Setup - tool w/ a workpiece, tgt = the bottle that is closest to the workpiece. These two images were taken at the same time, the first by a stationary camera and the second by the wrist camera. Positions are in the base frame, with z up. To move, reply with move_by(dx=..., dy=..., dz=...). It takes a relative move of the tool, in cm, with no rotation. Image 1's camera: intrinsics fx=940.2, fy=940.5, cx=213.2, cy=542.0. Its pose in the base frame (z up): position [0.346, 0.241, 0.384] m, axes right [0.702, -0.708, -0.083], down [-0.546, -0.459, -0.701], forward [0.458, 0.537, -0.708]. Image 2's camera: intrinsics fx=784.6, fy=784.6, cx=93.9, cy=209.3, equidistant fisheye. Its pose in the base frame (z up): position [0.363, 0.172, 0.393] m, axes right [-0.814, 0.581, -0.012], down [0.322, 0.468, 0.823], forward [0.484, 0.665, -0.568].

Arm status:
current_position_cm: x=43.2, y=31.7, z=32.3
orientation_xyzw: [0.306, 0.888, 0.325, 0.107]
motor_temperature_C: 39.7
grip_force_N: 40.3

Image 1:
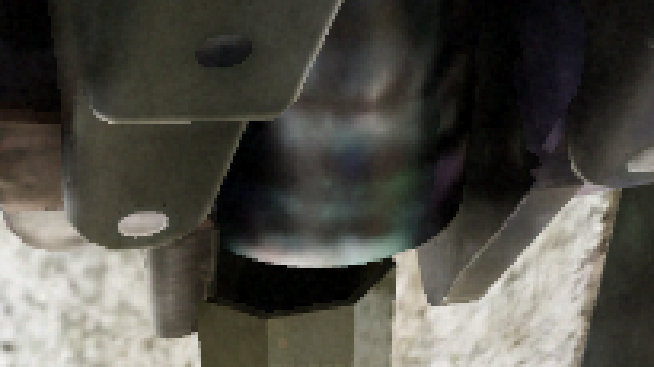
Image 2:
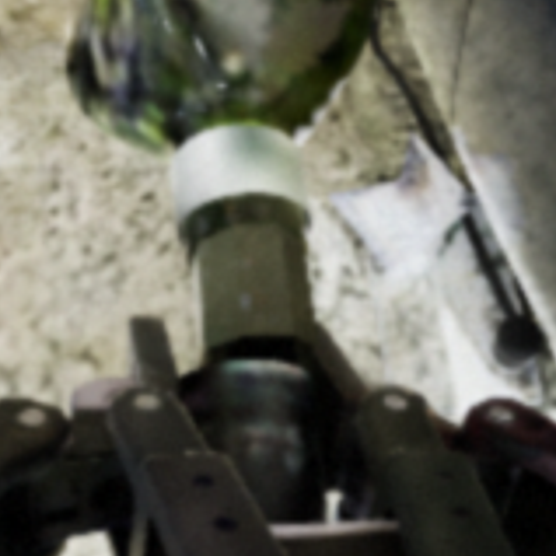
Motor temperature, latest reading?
39.7 C

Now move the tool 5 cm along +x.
move_by(dx=5.0, dy=0.0, dz=0.0)
